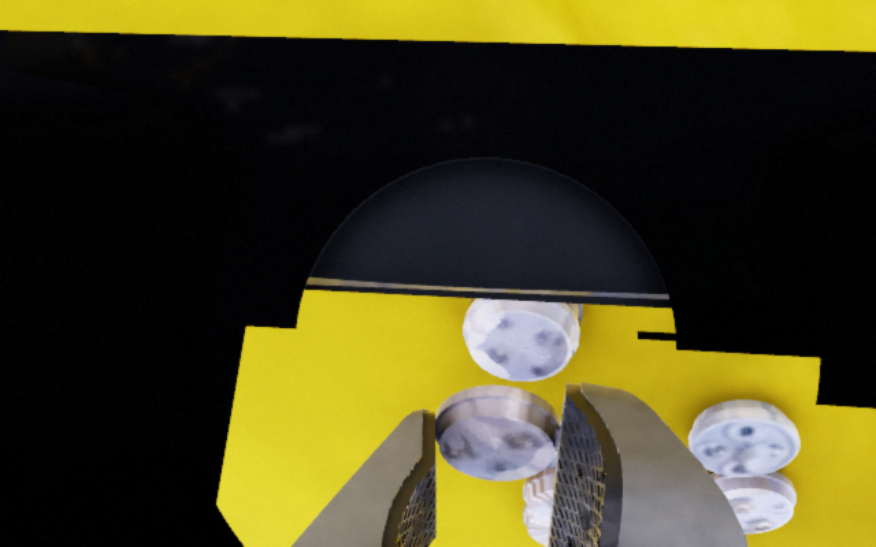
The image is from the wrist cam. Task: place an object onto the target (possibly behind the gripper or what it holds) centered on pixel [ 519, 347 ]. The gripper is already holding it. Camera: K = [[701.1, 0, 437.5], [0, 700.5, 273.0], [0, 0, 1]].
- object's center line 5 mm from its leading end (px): (496, 443)
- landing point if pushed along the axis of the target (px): (504, 359)
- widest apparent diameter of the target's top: 106 px
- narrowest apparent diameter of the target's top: 72 px
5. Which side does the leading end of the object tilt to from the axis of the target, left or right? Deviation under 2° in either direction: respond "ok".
left
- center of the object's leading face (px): (497, 422)
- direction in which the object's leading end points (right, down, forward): [0.10, -0.67, 0.73]
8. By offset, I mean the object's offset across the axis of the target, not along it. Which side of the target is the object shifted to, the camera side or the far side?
The far side, 4 mm.
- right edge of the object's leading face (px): (560, 427)
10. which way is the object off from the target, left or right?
left
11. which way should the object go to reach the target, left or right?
right
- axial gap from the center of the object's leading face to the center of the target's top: 18 mm
